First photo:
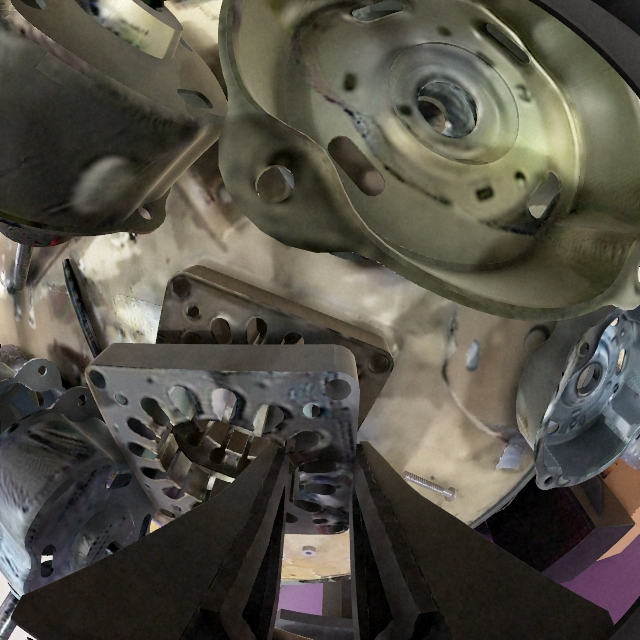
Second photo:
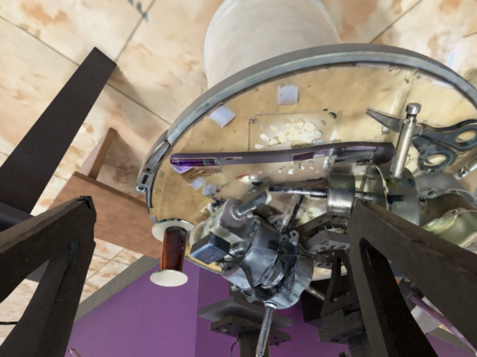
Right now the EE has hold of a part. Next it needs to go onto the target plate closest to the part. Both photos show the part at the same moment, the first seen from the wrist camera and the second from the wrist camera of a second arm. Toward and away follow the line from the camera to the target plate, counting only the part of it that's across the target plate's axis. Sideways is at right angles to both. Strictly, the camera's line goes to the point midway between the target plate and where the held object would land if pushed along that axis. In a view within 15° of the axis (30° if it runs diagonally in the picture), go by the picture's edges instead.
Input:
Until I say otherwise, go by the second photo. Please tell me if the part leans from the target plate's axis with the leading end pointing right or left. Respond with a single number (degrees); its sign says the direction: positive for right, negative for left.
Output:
3

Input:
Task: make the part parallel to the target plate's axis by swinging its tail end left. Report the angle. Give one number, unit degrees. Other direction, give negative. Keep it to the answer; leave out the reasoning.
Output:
-3

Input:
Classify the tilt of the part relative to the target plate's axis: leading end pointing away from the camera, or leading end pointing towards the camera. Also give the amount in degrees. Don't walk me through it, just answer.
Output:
Towards, 5°

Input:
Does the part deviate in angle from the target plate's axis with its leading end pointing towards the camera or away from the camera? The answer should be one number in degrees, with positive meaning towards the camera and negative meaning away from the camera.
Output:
5

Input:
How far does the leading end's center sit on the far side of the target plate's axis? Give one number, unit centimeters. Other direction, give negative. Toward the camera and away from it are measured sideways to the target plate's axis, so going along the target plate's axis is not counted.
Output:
0.31

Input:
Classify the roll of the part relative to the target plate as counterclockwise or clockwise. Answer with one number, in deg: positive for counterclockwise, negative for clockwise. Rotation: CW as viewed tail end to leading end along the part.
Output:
23

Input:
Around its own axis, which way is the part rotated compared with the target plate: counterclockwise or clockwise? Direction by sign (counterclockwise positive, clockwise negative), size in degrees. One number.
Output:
23
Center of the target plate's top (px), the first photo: [248, 409]
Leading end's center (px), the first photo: [235, 445]
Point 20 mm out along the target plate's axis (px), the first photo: [232, 448]
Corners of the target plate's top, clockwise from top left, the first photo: [170, 264], [402, 355], [312, 504], [143, 439]
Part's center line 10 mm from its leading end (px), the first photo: [228, 469]
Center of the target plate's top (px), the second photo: [331, 237]
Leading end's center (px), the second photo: [328, 247]
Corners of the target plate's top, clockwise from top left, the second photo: [291, 238], [344, 213], [371, 237], [321, 258]
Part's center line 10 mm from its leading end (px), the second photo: [330, 254]
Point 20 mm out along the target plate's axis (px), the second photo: [336, 251]
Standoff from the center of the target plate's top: 1.04 cm
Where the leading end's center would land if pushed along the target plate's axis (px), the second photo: [326, 240]
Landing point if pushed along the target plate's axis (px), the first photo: [242, 426]

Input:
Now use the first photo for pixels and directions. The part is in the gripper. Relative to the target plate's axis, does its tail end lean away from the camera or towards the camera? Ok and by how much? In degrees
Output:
Away, 5°
